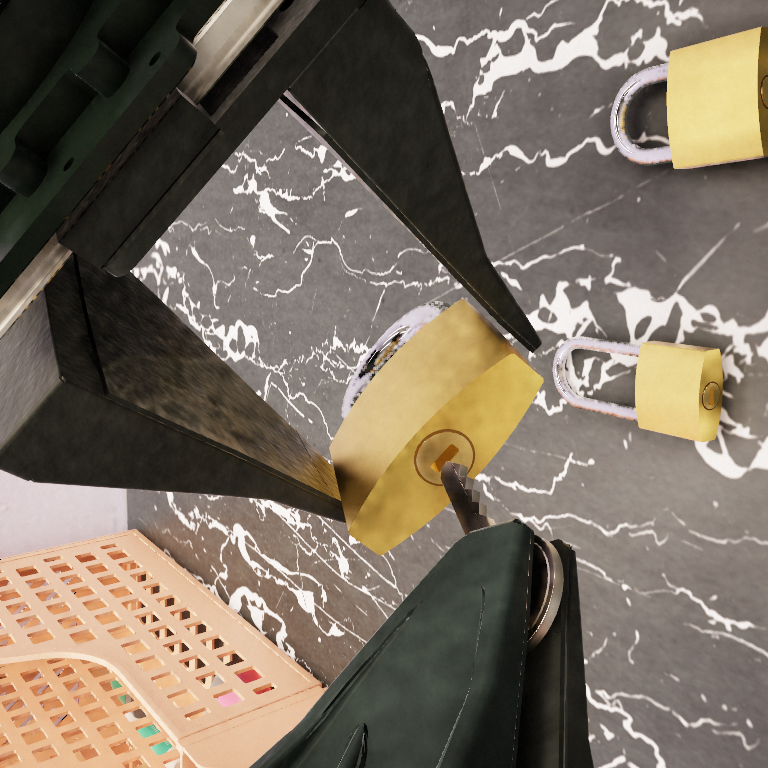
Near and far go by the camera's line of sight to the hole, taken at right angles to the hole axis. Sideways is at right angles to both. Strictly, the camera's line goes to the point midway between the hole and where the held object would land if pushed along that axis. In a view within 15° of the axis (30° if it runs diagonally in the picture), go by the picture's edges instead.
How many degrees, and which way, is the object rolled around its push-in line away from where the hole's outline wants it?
11° counterclockwise.

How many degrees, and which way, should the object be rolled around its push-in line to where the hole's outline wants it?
11° clockwise.

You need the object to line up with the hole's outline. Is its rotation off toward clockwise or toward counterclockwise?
It's off toward counterclockwise.

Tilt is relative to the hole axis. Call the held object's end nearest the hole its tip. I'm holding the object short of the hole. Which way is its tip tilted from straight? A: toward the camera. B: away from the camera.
A

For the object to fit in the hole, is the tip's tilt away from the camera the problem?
No

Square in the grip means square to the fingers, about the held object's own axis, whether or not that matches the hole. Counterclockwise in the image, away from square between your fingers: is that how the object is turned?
Yes

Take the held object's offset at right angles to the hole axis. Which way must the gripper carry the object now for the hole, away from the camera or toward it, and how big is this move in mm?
Away from the camera, 4 mm.

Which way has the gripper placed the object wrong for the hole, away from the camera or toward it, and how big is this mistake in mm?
Toward the camera, 4 mm.

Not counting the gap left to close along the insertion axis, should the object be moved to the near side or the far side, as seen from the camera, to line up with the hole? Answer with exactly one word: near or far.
far
